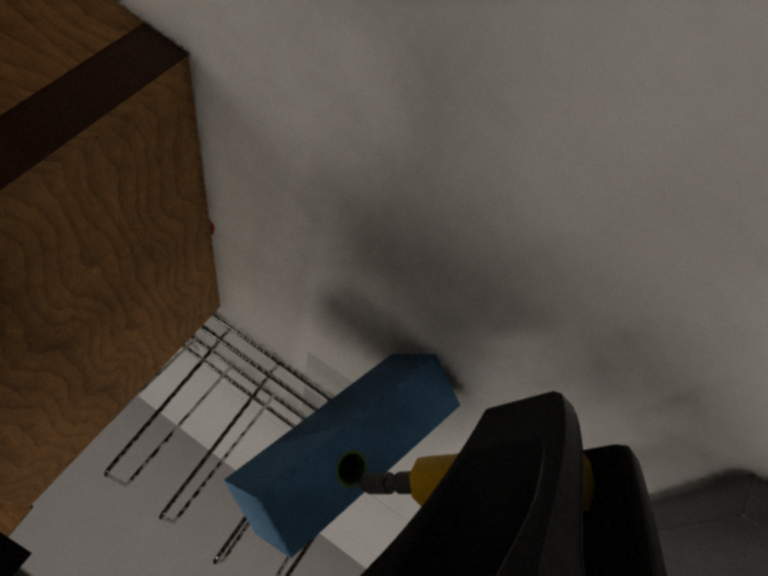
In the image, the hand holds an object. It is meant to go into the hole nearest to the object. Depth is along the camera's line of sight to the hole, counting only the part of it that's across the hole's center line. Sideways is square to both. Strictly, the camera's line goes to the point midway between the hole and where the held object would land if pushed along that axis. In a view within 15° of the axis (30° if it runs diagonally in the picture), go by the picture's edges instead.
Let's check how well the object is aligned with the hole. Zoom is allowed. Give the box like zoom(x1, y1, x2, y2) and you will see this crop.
zoom(280, 400, 440, 560)
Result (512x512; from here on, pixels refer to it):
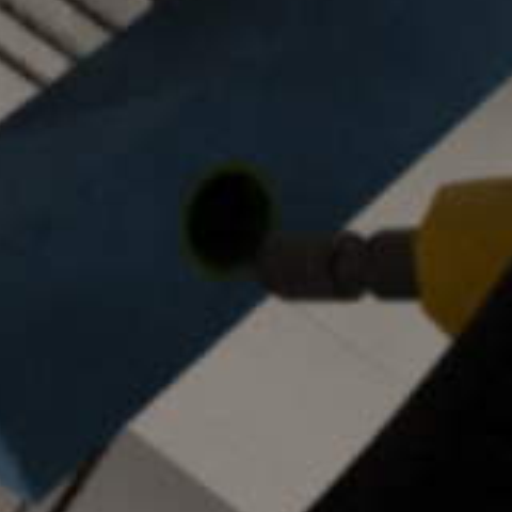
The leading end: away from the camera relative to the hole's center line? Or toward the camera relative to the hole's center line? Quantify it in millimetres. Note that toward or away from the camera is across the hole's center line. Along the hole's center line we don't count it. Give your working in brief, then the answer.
Leading end at (258, 268), hole at (229, 220)
Gap along the axis ≈ 15.9 mm
Pushed straight in, it lands at (175, 239)
Its miss has a component of 45.9 px toward the camera
Scale that way ≈ 8.27 px/mm
Offset = 45.9 / 8.27 = 5.6 mm
So: Toward, 5.6 mm
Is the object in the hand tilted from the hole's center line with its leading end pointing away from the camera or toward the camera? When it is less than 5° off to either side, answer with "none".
none
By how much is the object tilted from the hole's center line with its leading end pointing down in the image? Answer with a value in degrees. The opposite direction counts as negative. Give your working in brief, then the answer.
Leading end at (258, 268)
30 mm back along its center line: (477, 262)
If it were straight, that would be at (455, 338)
The difference has a component of 78.7 px up in the image
At about 12.95 px/mm, that's 78.7 / 12.95 = 6.1 mm
Its rear end leans asin(6.1 / 30) = 12° that way, so its leading end points down in the image
So: 12
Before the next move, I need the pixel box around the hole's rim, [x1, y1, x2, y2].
[188, 170, 270, 270]
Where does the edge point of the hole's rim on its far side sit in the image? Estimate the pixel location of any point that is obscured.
(268, 233)
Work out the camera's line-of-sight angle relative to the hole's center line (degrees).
33°
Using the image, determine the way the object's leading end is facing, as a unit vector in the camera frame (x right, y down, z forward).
[-0.63, 0.27, 0.73]
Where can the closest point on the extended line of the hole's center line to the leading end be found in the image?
(315, 247)
